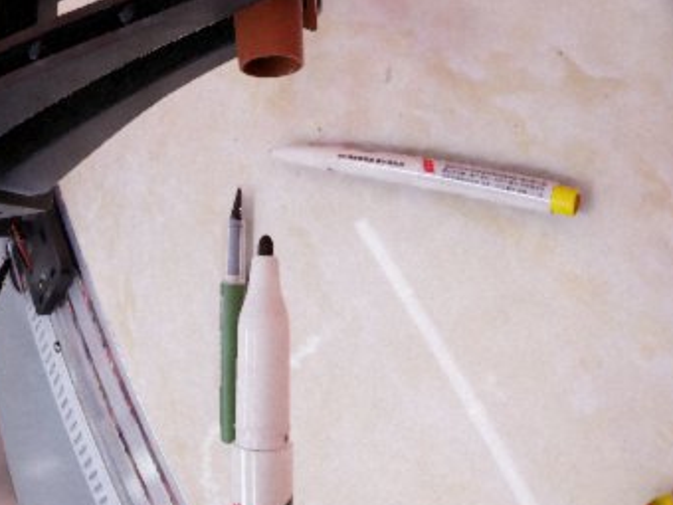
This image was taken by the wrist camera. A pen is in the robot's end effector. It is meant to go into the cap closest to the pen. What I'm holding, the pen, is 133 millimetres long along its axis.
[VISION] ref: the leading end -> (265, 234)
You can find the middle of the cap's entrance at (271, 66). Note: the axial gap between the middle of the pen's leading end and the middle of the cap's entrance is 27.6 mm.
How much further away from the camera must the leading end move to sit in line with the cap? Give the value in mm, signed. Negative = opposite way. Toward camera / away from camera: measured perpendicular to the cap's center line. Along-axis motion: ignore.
0
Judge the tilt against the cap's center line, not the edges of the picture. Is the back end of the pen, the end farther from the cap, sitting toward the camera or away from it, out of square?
Toward the camera
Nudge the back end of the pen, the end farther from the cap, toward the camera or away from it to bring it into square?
Away from it
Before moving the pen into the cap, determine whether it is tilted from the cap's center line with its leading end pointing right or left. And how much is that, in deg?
right, 5°
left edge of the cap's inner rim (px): (242, 68)
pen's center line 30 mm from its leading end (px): (263, 425)
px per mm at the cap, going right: 6.2
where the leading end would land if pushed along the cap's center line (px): (255, 68)
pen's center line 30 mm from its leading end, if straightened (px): (279, 423)
